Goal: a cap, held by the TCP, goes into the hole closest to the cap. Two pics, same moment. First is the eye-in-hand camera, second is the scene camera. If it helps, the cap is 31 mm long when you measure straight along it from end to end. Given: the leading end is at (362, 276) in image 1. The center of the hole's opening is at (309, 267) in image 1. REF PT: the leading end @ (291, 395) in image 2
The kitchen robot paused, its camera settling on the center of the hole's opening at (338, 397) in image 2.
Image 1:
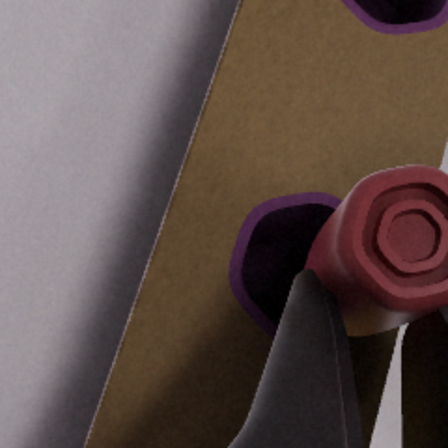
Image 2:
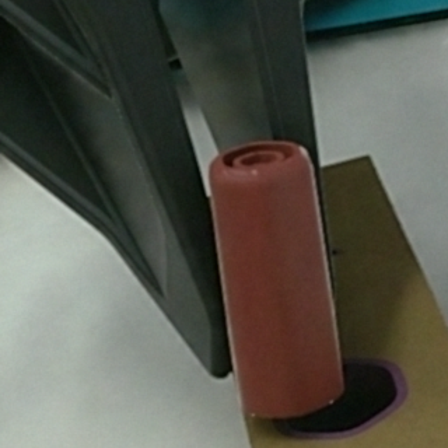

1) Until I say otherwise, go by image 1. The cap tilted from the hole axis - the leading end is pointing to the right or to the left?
Right
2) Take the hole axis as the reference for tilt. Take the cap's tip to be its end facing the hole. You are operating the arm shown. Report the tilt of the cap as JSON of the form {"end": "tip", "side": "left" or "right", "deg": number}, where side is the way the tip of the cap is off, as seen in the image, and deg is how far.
{"end": "tip", "side": "right", "deg": 7}
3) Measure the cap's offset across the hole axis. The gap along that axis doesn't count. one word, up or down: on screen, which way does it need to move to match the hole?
up
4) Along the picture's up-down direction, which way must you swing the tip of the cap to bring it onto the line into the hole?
Downward
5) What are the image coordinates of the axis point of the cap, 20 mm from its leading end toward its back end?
(393, 252)
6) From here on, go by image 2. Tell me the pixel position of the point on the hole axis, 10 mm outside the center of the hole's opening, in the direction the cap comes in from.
(322, 329)
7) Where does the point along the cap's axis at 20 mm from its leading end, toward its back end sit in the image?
(270, 240)
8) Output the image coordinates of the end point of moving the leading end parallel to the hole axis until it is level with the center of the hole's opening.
(295, 411)
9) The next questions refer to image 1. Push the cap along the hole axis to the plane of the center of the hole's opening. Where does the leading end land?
(356, 280)
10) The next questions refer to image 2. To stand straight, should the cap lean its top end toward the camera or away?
toward
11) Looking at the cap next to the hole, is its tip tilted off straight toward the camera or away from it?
Its tip is tilted off toward the camera.
